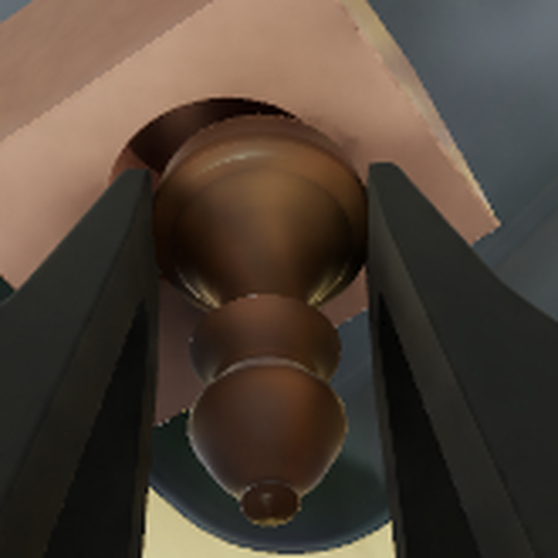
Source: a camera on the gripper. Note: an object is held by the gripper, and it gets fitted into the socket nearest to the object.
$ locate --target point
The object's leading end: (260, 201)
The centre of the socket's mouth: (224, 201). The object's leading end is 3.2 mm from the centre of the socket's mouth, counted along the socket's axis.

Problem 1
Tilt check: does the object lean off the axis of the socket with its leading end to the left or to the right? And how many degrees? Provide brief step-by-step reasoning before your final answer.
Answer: Leading end at (260, 201)
30 mm back along its center line: (265, 362)
If it were straight, that would be at (291, 364)
The difference has a component of 24.9 px to the left
At about 10.65 px/mm, that's 24.9 / 10.65 = 2.3 mm
Its rear end leans asin(2.3 / 30) = 4° that way, so its leading end points to the right
Answer: right, 4 degrees

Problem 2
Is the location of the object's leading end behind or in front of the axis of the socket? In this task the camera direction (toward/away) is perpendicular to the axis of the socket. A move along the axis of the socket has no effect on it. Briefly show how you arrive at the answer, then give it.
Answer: Leading end at (260, 201), socket at (224, 201)
Gap along the axis ≈ 3.2 mm
Pushed straight in, it lands at (257, 187)
Its miss has a component of 8.3 px toward the viewer
Scale that way ≈ 6.89 px/mm
Offset = 8.3 / 6.89 = 1.2 mm
Answer: in front

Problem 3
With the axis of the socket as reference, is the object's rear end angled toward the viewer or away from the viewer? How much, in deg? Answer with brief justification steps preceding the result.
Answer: Leading end at (260, 201)
30 mm back along its center line: (265, 362)
If it were straight, that would be at (291, 364)
The difference has a component of 4.8 px toward the viewer
At about 7.73 px/mm, that's 4.8 / 7.73 = 0.6 mm
Its rear end leans asin(0.6 / 30) = 1° that way, so its leading end points away from the viewer
Answer: toward, 1 degree
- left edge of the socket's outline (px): (108, 216)
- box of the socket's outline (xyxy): [107, 97, 339, 293]
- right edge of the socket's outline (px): (339, 182)
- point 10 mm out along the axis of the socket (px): (229, 246)
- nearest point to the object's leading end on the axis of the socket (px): (225, 215)
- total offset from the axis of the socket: 4.5 mm
